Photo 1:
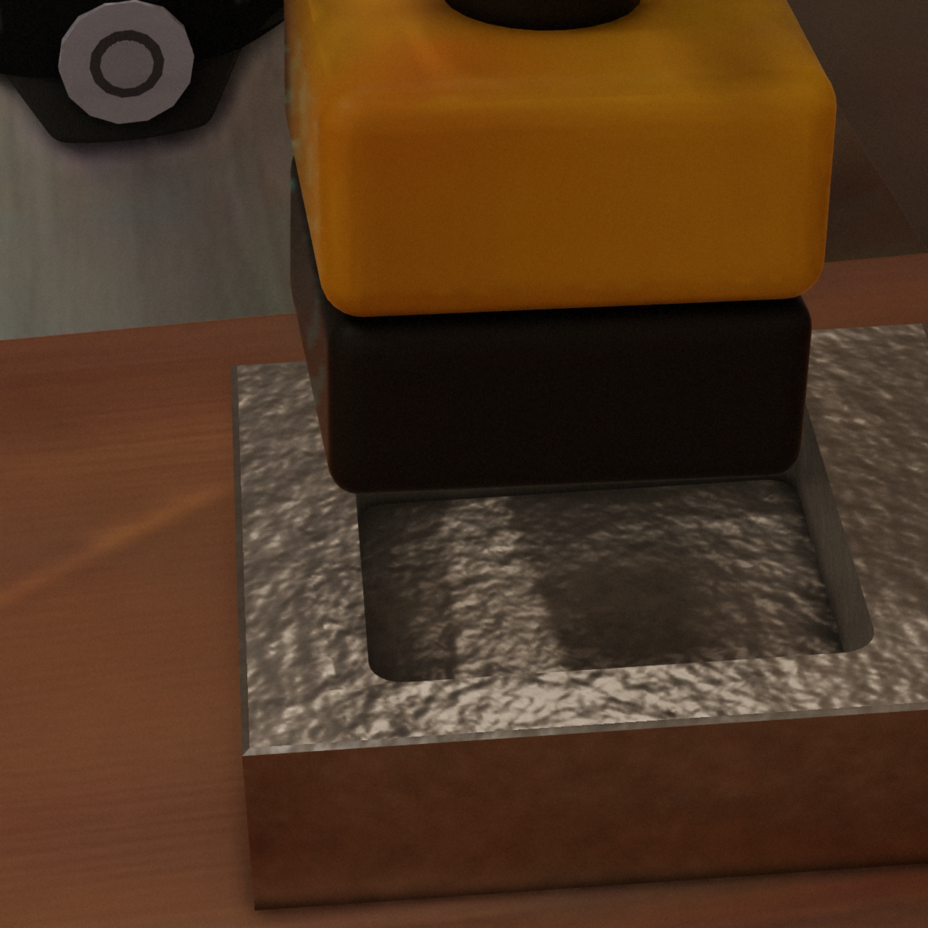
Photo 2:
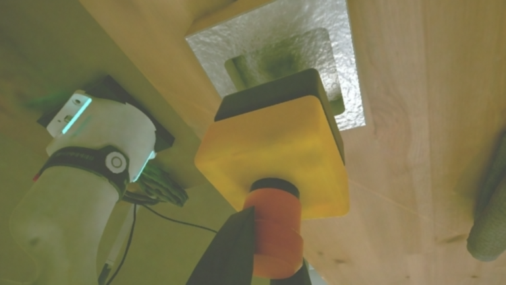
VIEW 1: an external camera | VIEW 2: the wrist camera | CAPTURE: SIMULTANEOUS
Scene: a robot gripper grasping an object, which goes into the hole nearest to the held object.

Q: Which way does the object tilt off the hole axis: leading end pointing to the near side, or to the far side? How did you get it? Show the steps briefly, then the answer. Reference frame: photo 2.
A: If it were straight, the object would be seen about 41° from end-on
It's seen about 40° from end-on
Its back end leans 41 - 40 = 1° to the near side, so its leading end points to the far side
Answer: Far side

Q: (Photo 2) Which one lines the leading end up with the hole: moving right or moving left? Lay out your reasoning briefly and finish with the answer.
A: Leading end at (284, 120), hole at (287, 89)
Gap along the axis ≈ 24.2 mm
Pushed straight in, it lands at (285, 100)
Its miss has a component of 2.5 px left
Scale that way ≈ 1.25 px/mm
Offset = 2.5 / 1.25 = 2.0 mm
Answer: Right

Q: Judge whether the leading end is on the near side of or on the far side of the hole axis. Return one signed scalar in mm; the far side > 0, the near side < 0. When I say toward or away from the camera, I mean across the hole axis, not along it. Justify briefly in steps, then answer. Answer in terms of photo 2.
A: Photo 2: leading end at (284, 120), hole at (287, 89)
Photo 1: leading end at (532, 382), hole at (598, 522)
Let g be the gap along the axis, d the offset away from photo 2's camera, and s the offset to the right in photo 2
s ≈ -2.0 mm
In photo 2 it looks 23.0 mm out along the axis: 0.57 g + 0.82 d + 0.01 s = 23.0
In photo 1 it looks 22.2 mm out along the axis: 0.82 g + 0.11 d - 0.57 s = 22.2
Solving: g = 24.2 mm, d = 11.3 mm
Answer: 11.3

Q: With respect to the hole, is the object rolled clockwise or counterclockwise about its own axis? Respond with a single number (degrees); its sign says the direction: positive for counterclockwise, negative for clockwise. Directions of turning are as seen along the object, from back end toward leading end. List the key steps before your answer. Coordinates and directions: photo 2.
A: Across its leading end, its midline runs from (244, 130) to (331, 108)
Matched to the hole, that would run from (243, 128) to (332, 110)
So it's rolled about 4° counterclockwise
Answer: 4
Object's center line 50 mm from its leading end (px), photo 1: (547, 90)
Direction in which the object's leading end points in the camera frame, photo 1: [-0.03, 0.87, 0.49]
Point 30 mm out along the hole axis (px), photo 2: (287, 113)
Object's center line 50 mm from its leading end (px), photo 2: (276, 170)
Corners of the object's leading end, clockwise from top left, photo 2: (223, 95), (316, 64), (343, 143), (262, 158)
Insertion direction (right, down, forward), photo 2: [0.09, -0.72, 0.69]
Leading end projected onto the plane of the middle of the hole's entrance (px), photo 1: (534, 507)

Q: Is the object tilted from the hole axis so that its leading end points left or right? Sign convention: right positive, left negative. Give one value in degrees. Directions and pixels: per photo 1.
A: -3

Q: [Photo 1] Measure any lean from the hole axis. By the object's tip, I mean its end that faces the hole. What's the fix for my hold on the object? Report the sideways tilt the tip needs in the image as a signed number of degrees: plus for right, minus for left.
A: 3°
